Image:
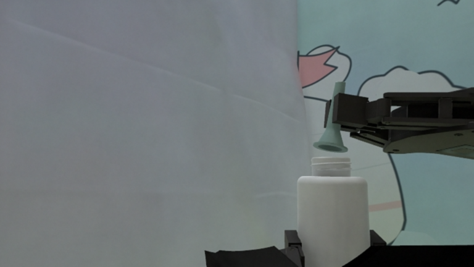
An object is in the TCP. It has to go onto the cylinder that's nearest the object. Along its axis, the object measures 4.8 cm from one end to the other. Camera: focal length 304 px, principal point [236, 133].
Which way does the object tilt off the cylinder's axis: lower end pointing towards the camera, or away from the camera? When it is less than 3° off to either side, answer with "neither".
Towards
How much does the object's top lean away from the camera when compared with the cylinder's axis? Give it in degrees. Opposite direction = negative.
8
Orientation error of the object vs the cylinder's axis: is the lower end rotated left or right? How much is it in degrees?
11° left
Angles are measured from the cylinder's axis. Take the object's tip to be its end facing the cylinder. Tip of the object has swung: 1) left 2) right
1
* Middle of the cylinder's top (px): [330, 157]
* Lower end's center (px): [329, 148]
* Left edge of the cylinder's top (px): [311, 157]
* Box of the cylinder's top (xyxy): [311, 156, 350, 158]
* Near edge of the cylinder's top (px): [330, 156]
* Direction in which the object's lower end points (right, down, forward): [-0.22, 0.95, -0.21]
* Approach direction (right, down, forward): [0.00, 0.99, -0.13]
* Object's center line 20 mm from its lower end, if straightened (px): [328, 117]
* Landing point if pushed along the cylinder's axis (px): [330, 157]
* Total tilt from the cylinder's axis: 14°
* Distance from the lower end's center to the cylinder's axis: 0.000 m
